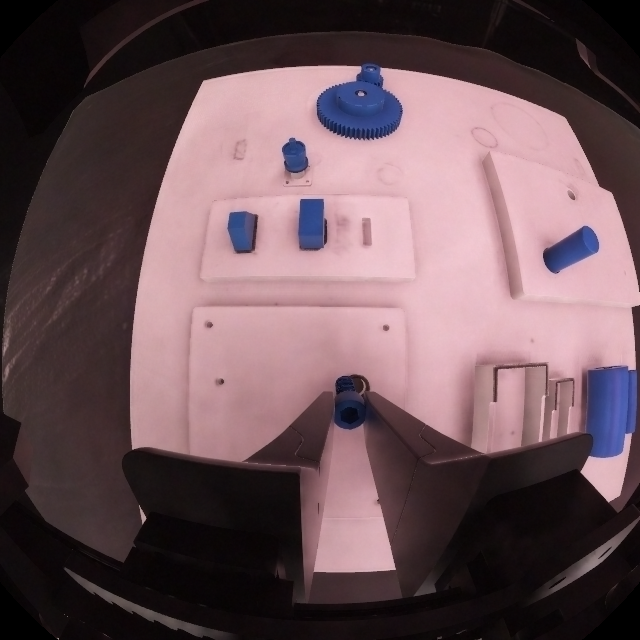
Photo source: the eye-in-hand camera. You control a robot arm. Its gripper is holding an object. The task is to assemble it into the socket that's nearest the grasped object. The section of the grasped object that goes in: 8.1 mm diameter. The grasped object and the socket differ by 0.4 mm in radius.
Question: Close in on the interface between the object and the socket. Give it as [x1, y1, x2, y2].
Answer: [280, 340, 380, 440]
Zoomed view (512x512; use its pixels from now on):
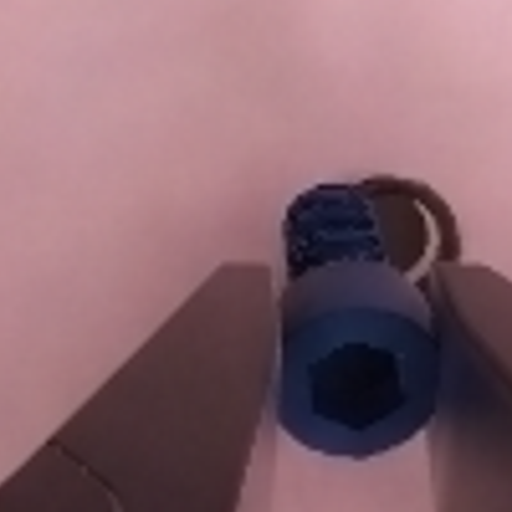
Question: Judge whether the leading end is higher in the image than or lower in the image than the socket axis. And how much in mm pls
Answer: higher, 2.5 mm
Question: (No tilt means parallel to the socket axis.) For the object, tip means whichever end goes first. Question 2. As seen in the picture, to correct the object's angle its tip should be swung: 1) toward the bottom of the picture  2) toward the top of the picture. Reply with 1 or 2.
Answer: 1
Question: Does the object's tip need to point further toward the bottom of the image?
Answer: Yes
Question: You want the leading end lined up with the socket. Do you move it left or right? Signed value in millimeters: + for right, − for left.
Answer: 6.2
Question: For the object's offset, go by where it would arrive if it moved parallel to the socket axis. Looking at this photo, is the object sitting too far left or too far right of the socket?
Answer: It's sitting too far left.
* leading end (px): [329, 223]
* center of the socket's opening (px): [391, 242]
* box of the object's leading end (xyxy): [282, 180, 376, 264]
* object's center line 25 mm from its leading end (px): [353, 365]
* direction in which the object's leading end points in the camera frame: [0.01, -0.20, 0.98]
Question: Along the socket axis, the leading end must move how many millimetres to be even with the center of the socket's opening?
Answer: Unclear when looking along the axis: roughly 0 to 12 mm. A look from the side would help.
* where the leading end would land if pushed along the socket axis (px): [325, 217]
